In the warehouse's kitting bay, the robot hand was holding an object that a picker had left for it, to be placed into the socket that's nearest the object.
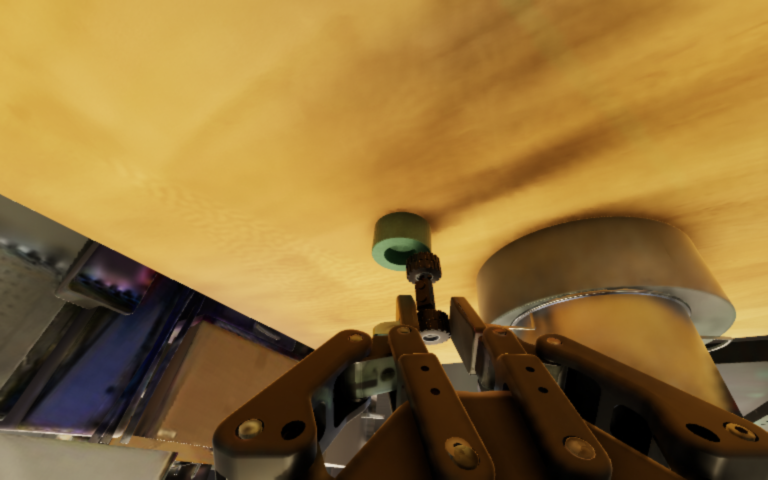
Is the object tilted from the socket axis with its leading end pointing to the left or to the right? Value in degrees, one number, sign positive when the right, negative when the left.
-5.1
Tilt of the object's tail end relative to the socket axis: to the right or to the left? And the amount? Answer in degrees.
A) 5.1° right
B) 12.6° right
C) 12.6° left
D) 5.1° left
A
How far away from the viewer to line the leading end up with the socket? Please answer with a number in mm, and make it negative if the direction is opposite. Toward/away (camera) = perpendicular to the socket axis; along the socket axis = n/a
1.1
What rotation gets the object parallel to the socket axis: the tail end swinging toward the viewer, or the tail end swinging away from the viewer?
away
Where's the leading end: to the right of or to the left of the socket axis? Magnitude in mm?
13.2 mm right
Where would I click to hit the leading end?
(422, 261)
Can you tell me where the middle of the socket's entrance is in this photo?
(401, 255)
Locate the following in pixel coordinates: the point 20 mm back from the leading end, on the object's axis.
(425, 289)
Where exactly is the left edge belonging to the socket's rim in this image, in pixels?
(384, 255)
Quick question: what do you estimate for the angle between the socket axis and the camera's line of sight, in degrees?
55.4
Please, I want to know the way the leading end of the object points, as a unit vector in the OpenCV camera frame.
[-0.01, -0.77, 0.64]
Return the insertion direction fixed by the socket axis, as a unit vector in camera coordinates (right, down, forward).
[0.08, -0.79, 0.60]
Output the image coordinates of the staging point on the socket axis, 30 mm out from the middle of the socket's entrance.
(399, 299)
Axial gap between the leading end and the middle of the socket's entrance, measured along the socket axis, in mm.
4.4 mm
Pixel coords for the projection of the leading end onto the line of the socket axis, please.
(401, 261)
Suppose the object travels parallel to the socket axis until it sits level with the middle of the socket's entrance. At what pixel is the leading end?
(422, 255)
